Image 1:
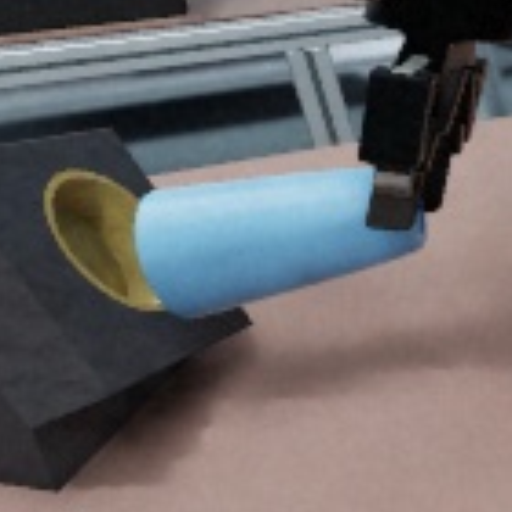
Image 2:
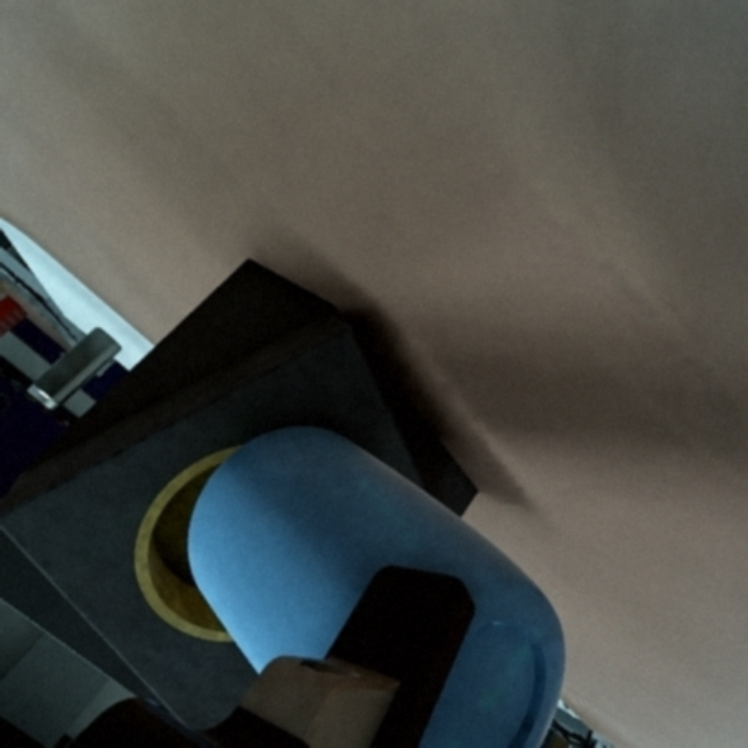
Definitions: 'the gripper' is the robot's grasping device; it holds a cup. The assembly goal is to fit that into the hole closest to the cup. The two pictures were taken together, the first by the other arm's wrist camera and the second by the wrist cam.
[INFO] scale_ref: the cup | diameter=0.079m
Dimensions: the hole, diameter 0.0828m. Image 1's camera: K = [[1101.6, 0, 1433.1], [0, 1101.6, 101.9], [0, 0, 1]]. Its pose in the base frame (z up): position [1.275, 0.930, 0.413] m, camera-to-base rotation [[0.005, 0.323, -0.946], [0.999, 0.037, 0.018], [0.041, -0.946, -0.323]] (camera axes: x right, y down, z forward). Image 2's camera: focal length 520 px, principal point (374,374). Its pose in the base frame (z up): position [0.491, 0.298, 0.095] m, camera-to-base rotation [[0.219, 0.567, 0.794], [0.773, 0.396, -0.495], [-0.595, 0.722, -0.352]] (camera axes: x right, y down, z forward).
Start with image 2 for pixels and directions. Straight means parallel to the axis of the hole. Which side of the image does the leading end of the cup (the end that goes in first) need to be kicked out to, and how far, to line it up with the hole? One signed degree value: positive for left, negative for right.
-12°
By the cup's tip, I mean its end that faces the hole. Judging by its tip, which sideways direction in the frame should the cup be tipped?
Right
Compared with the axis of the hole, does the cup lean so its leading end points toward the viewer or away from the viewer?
Away
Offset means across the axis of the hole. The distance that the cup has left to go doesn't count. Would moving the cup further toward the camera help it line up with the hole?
No
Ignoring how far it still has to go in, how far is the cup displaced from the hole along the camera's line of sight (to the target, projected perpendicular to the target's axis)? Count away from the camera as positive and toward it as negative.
-12 mm
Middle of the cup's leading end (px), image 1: (174,255)
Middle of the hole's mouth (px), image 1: (119,240)
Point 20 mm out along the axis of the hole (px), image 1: (162,224)
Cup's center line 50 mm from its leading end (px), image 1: (287,232)
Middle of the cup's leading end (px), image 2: (293,525)
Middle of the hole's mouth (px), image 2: (256,546)
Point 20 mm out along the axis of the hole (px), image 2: (263,576)
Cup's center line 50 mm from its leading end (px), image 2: (352,582)
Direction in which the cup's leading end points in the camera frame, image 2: [-0.50, -0.10, 0.86]
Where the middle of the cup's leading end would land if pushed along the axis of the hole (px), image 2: (287,509)
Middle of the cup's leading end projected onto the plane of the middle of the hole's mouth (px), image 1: (147,265)
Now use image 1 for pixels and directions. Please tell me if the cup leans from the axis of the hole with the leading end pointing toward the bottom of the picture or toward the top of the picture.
Up
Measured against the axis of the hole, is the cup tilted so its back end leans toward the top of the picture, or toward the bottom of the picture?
Down
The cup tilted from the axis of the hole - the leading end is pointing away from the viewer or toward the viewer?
Toward
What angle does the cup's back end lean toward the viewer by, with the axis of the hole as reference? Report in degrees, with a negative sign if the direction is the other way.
-3
